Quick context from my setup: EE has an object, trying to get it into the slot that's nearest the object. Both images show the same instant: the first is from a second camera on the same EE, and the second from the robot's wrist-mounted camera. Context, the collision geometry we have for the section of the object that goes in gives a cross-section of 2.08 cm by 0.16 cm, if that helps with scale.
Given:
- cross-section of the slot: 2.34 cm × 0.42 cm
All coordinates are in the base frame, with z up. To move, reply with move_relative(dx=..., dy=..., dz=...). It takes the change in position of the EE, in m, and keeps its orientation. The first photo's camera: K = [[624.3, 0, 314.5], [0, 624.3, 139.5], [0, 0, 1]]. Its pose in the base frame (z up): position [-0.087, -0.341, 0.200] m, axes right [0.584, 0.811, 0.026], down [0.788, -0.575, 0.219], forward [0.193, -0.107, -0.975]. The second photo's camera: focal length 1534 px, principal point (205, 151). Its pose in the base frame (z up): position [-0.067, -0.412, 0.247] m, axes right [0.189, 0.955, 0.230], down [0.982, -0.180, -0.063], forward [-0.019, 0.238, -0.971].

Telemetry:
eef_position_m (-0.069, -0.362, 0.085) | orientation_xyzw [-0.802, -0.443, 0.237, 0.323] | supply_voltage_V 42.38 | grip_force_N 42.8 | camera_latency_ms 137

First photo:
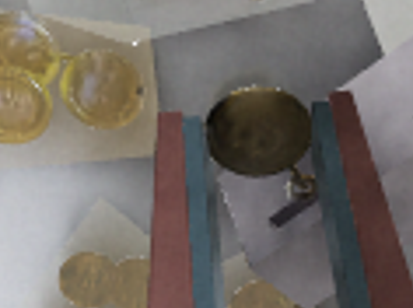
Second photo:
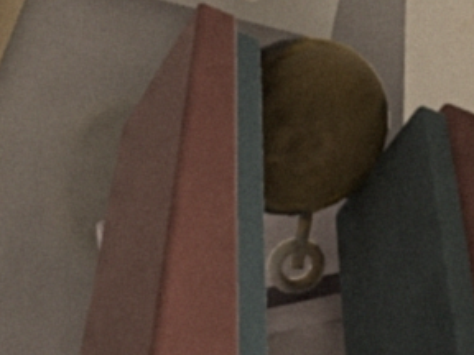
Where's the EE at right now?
(-0.069, -0.362, 0.085)

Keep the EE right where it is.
move_relative(dx=0.000, dy=0.000, dz=0.000)
